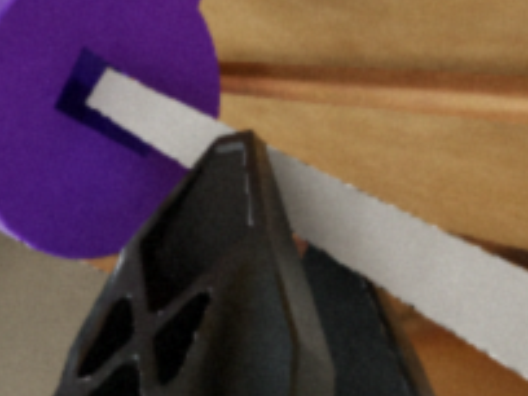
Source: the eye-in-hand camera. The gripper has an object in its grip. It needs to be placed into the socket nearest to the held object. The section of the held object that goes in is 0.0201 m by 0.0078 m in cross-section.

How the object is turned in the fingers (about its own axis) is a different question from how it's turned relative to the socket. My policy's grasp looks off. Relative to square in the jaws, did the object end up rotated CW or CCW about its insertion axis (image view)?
CCW
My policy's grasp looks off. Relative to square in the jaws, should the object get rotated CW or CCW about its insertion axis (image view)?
CW
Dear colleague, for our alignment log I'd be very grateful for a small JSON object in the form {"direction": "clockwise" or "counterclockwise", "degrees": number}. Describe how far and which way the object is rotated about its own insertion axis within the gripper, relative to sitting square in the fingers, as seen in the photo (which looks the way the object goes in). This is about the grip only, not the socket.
{"direction": "counterclockwise", "degrees": 6.7}
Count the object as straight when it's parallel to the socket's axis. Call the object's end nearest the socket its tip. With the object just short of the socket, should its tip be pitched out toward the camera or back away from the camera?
Out toward the camera
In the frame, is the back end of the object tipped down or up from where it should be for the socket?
down
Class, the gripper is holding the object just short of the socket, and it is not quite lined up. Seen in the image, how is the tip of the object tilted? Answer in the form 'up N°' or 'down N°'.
up 10.7°
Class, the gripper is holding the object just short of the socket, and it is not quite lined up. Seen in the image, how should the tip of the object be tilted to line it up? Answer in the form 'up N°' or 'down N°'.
down 10.7°
